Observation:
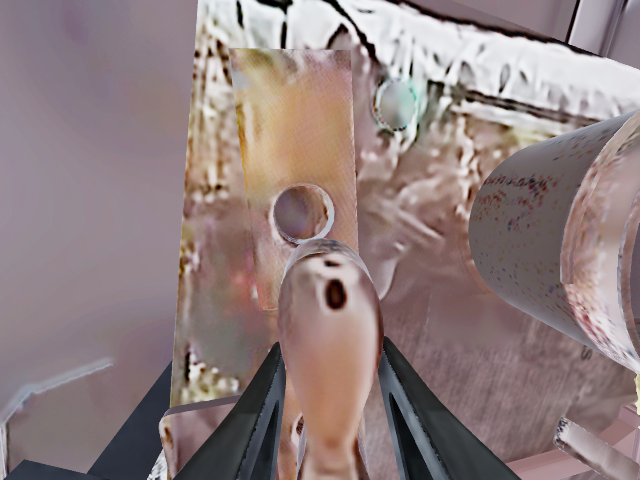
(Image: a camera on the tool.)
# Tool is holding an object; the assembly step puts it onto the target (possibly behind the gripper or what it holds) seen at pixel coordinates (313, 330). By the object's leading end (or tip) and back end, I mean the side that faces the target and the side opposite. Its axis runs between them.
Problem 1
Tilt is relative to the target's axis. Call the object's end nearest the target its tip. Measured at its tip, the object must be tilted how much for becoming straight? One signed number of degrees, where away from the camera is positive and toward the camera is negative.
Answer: -2°
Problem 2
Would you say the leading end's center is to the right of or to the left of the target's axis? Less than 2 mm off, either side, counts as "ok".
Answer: Right
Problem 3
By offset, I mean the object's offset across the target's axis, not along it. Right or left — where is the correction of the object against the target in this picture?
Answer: Left
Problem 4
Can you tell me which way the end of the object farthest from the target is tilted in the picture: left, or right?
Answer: Left
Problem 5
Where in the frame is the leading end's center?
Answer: (326, 364)
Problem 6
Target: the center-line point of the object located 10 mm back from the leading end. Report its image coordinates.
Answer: (326, 381)
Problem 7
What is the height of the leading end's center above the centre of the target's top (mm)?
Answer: 29.4
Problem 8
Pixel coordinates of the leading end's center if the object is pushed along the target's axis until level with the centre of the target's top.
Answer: (318, 330)
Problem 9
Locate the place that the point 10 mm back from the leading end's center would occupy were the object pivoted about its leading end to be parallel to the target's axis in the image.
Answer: (330, 381)
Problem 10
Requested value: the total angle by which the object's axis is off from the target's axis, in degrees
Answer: 9
